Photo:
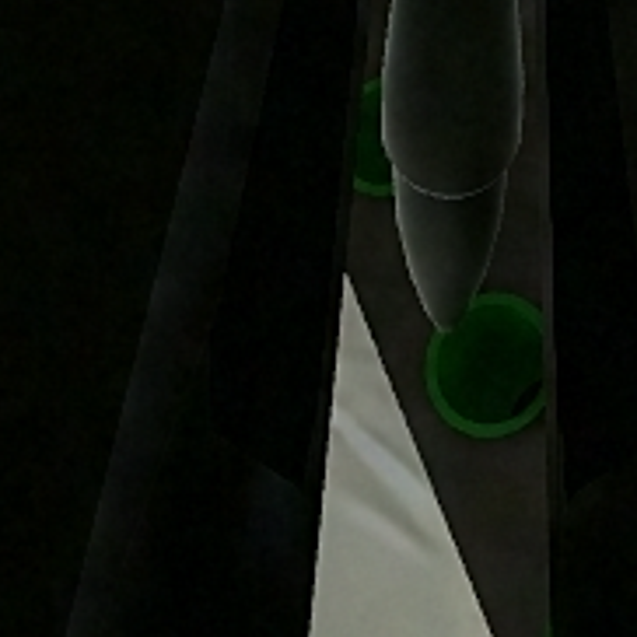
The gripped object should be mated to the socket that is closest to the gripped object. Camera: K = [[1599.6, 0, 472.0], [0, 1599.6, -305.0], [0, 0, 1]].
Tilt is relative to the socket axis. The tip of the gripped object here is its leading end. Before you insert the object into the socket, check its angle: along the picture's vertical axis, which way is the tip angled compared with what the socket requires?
Down
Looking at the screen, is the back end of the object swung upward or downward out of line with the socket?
upward
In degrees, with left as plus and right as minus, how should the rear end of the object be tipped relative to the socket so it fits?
+17°
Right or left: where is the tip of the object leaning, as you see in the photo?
left
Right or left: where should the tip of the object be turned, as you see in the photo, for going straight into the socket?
right
